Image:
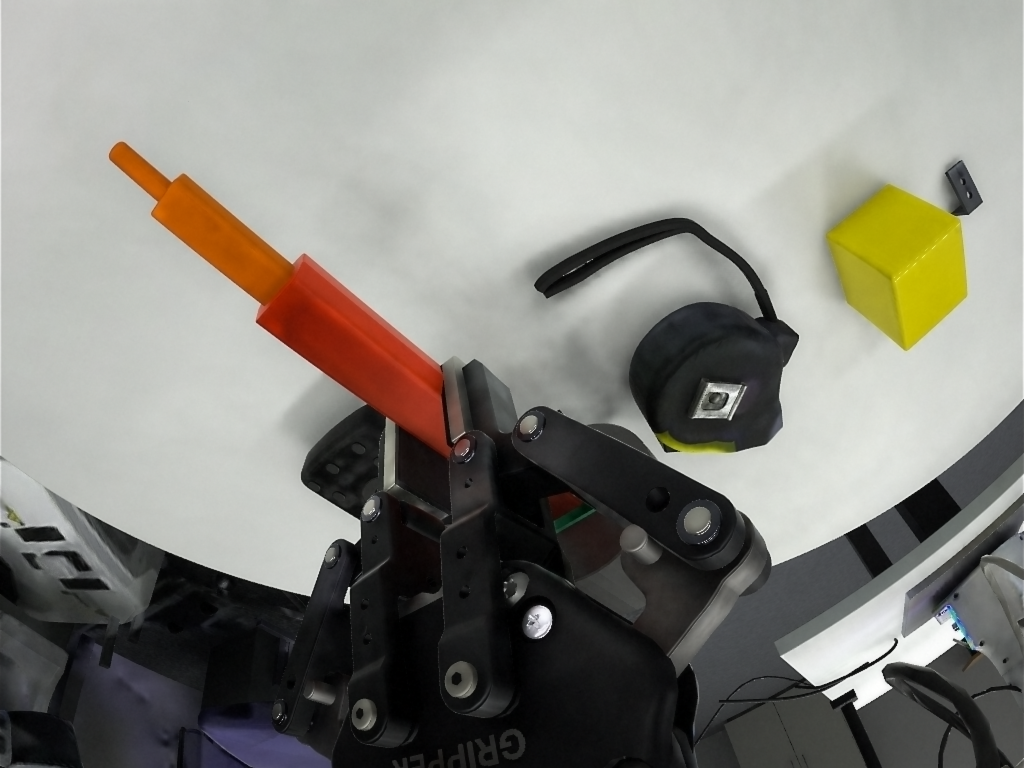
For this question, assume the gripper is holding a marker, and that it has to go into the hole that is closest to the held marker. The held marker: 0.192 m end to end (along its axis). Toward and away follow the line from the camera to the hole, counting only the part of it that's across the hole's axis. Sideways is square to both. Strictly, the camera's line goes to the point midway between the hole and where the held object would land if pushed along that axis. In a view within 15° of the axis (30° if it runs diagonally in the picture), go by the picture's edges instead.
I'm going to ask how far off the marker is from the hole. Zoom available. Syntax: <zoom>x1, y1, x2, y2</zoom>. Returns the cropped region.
<zoom>480, 430, 590, 540</zoom>
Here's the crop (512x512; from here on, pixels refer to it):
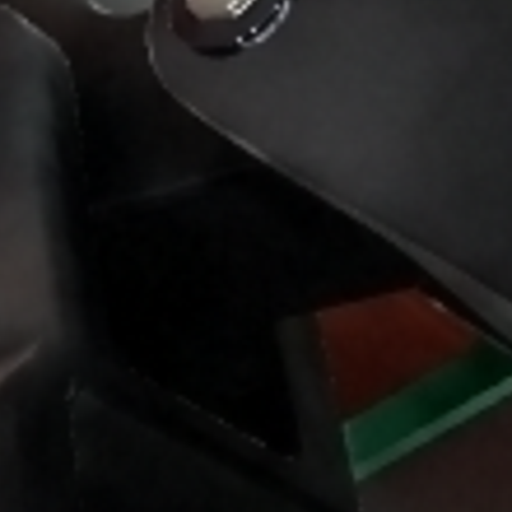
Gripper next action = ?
Swing the marker's rear end 3° toward the top of the picture and 4° to the far side, pivoting on its leading end. Move the marker 2 mm toward the top of the picture and 2 mm to the near side. Then slide it straight in.
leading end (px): (375, 315)
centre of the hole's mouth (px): (420, 320)
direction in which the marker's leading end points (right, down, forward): [0.60, 0.53, 0.60]
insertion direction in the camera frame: [0.60, 0.59, 0.54]
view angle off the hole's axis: 44°
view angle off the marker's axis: 41°
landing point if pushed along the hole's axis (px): (390, 328)
